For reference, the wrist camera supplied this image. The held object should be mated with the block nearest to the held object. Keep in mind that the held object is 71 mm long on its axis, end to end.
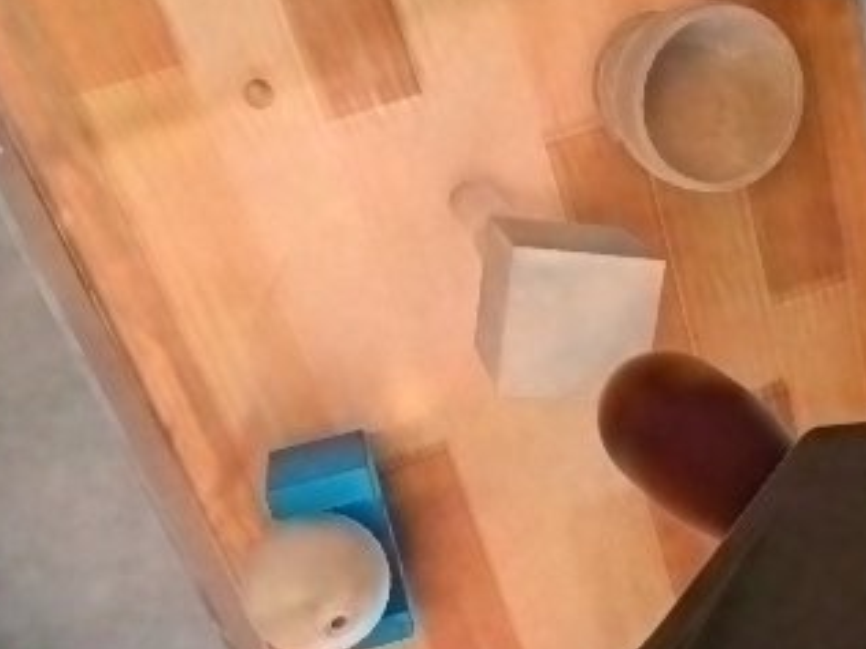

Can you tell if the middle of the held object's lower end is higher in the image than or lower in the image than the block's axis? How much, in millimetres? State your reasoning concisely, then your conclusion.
Leading end at (649, 404), block at (581, 327)
Gap along the axis ≈ 48.3 mm
Pushed straight on, it lands at (572, 311)
Its miss has a component of 16.8 px up in the image
Scale that way ≈ 5.32 px/mm
Offset = 16.8 / 5.32 = 3.2 mm
Final answer: 3.2 mm higher

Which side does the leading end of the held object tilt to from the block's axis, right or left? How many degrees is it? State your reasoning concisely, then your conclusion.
Leading end at (649, 404)
30 mm back along its center line: (740, 479)
If it were straight, that would be at (723, 495)
The difference has a component of 16.6 px right
At about 8.26 px/mm, that's 16.6 / 8.26 = 2.0 mm
Its back end leans asin(2.0 / 30) = 4° that way, so its leading end points left
Final answer: 4 deg left

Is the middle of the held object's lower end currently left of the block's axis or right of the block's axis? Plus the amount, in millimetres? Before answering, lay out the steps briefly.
Leading end at (649, 404), block at (581, 327)
Gap along the axis ≈ 48.3 mm
Pushed straight on, it lands at (572, 311)
Its miss has a component of 8.7 px left
Scale that way ≈ 5.41 px/mm
Offset = 8.7 / 5.41 = 1.6 mm
Final answer: 1.6 mm left

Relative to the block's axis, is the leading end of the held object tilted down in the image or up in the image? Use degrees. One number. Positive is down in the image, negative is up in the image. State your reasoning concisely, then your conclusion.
Leading end at (649, 404)
30 mm back along its center line: (740, 479)
If it were straight, that would be at (723, 495)
The difference has a component of 13.7 px up in the image
At about 7.89 px/mm, that's 13.7 / 7.89 = 1.7 mm
Its back end leans asin(1.7 / 30) = 3° that way, so its leading end points down in the image
Final answer: +3

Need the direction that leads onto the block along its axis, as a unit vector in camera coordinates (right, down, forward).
[-0.26, -0.36, 0.90]
